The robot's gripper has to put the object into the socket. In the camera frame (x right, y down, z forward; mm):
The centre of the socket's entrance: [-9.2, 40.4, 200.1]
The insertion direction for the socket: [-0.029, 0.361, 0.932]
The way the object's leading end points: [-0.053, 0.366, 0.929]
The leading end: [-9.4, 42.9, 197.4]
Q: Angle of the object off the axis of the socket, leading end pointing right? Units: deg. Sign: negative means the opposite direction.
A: -1.4
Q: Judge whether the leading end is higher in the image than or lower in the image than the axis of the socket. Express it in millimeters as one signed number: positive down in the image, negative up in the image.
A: 3.4
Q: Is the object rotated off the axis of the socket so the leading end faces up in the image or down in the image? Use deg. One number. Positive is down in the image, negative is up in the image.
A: 0.3
